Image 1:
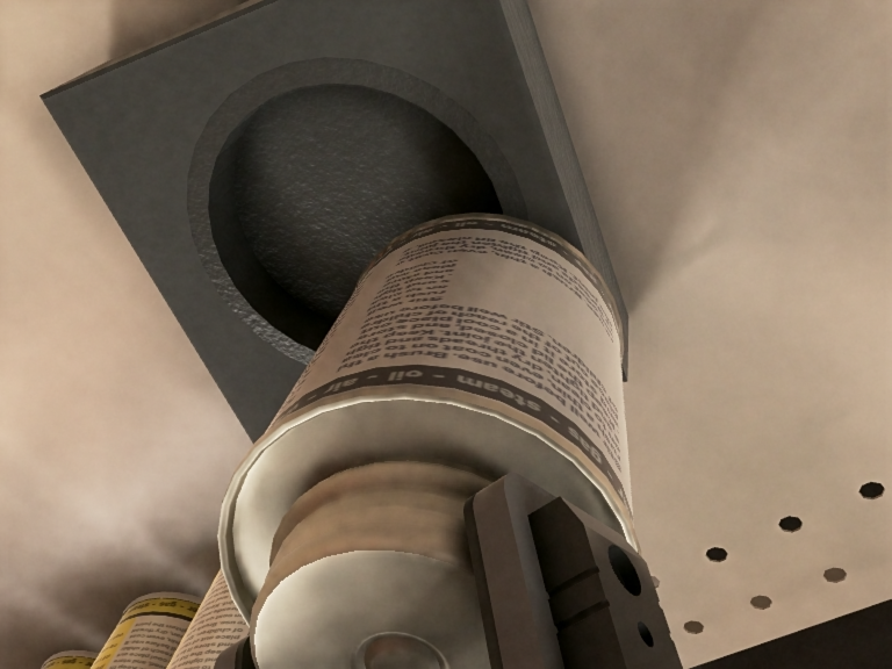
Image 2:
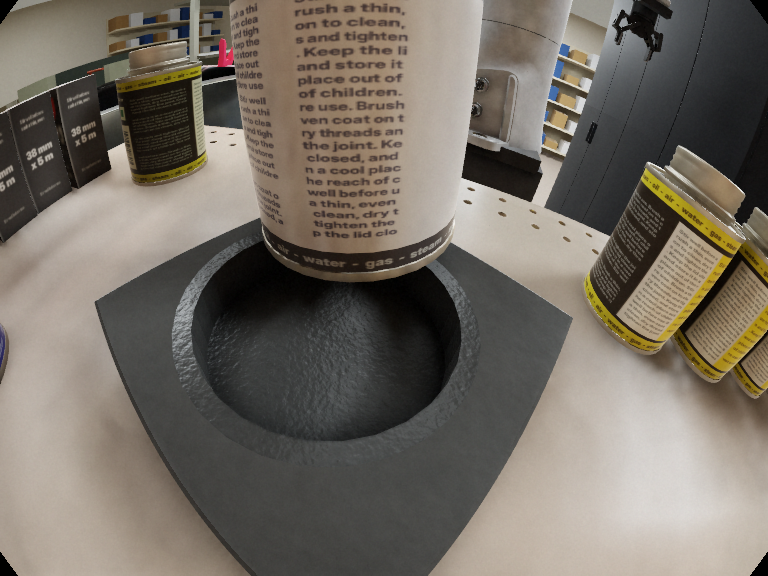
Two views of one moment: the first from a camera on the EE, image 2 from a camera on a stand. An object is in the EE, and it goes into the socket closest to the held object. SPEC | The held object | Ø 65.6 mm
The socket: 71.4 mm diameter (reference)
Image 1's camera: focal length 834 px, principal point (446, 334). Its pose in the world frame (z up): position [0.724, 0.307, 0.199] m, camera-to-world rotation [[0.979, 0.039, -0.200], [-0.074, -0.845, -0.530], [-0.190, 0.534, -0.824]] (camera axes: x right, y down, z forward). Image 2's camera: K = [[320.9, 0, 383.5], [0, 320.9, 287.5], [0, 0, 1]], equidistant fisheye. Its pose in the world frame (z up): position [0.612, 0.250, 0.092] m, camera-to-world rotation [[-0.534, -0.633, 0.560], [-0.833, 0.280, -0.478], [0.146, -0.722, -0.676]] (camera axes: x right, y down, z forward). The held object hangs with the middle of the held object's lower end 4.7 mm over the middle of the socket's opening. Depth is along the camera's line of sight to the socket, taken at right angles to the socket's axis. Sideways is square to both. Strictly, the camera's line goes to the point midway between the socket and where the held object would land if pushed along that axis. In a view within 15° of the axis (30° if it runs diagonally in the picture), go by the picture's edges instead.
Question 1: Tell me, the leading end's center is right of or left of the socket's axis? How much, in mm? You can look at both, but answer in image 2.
6.9 mm right
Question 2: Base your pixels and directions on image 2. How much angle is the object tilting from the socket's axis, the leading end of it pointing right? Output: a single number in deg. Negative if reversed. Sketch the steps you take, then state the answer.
Leading end at (358, 216)
50 mm back along its center line: (356, 66)
If it were straight, that would be at (378, 67)
The difference has a component of 22.2 px left
At about 3.66 px/mm, that's 22.2 / 3.66 = 6.1 mm
Its tail end leans asin(6.1 / 50) = 7° that way, so its leading end points right
=> +7
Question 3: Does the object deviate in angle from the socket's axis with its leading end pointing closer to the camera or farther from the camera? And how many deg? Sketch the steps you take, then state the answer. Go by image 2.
If it were straight, the object would be seen about 59° from end-on
It's seen about 58° from end-on
Its tail end leans 59 - 58 = 1° closer to the camera, so its leading end points farther from the camera
=> 1° farther
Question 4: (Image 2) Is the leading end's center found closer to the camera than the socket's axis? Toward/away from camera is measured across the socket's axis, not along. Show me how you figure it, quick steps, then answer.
Image 2: leading end at (358, 216), socket at (326, 306)
Image 1: leading end at (481, 344), socket at (354, 237)
Let g be the gap along the axis, d the offset away from image 2's camera, and s the offset to the right in image 2
s ≈ 6.9 mm
In image 2 it looks 30.9 mm out along the axis: 0.68 g + 0.73 d - 0.04 s = 30.9
In image 1 it looks 38.8 mm across the axis (right is positive): 0.99 d + 0.11 s = 38.8
Solving: g = 4.6 mm, d = 38.4 mm
=> no
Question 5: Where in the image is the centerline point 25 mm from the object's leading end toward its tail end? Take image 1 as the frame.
(468, 398)
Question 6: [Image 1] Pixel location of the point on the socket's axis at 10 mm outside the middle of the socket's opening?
(341, 257)
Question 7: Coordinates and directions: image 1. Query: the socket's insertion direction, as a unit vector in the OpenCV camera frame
[0.19, -0.53, 0.82]
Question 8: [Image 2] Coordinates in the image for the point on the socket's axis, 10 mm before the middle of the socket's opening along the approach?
(327, 278)
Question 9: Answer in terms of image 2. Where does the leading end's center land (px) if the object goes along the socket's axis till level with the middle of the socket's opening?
(356, 228)
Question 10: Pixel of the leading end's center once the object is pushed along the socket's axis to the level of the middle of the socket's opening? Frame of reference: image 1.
(484, 334)
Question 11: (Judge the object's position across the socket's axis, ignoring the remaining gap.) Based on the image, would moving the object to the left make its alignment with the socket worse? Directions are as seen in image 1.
No
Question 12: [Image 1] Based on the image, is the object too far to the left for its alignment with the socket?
No
